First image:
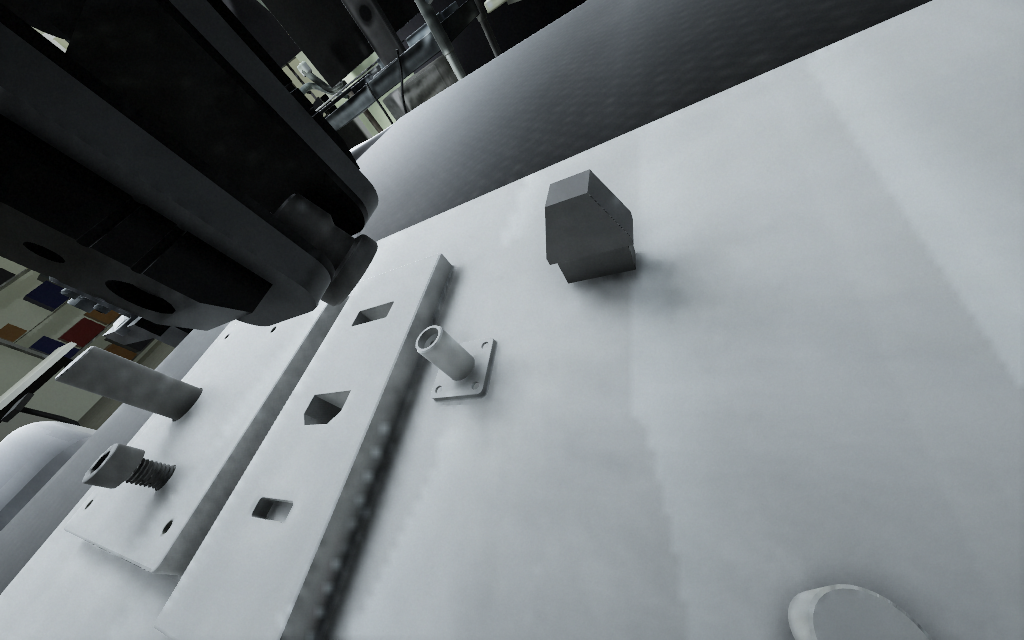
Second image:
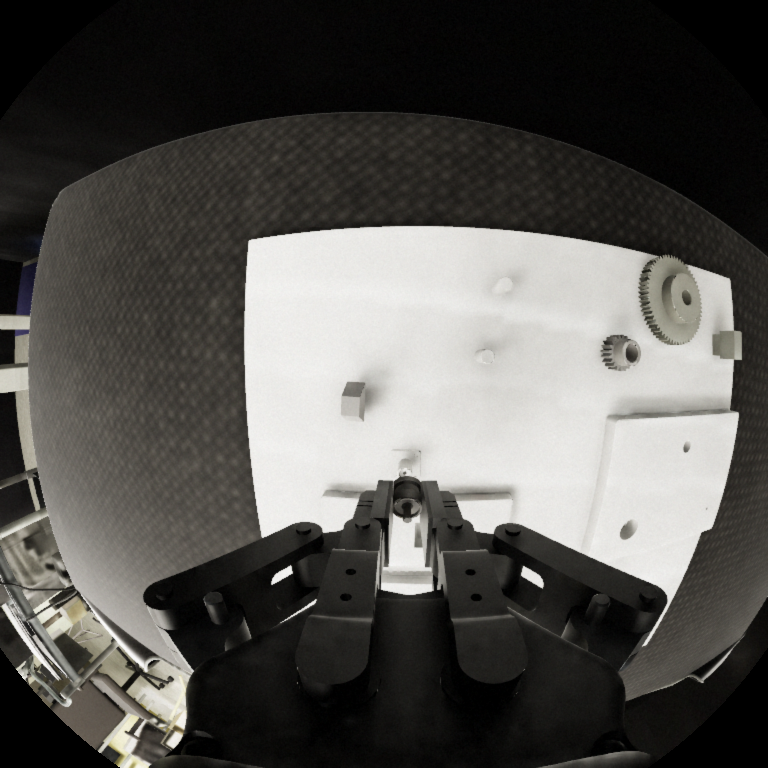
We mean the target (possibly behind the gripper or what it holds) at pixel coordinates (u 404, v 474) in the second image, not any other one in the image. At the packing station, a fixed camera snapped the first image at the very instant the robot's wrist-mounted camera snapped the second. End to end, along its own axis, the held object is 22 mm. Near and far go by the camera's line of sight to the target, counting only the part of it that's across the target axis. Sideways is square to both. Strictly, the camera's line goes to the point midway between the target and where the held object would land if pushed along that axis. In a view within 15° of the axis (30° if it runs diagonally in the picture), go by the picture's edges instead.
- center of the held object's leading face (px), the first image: (357, 275)
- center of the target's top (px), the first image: (427, 337)
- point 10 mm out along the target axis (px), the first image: (399, 313)
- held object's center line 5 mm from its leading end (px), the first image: (331, 259)
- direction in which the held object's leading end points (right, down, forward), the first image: [0.69, 0.49, 0.53]
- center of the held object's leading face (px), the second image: (406, 487)
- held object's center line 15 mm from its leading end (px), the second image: (407, 509)
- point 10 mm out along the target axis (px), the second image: (404, 481)
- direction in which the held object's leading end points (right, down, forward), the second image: [0.05, -0.36, 0.93]
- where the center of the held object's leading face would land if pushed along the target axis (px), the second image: (407, 469)
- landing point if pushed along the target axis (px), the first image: (434, 341)

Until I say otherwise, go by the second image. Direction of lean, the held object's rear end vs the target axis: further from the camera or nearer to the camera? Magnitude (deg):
further, 15.6 deg

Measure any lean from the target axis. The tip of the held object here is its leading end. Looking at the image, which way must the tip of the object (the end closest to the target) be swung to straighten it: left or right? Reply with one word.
right

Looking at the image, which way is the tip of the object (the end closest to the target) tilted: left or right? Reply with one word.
left

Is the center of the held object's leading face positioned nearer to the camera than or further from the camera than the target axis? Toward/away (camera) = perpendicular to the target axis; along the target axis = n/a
nearer

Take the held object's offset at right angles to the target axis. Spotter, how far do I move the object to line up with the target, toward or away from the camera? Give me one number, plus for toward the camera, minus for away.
-2.9 mm
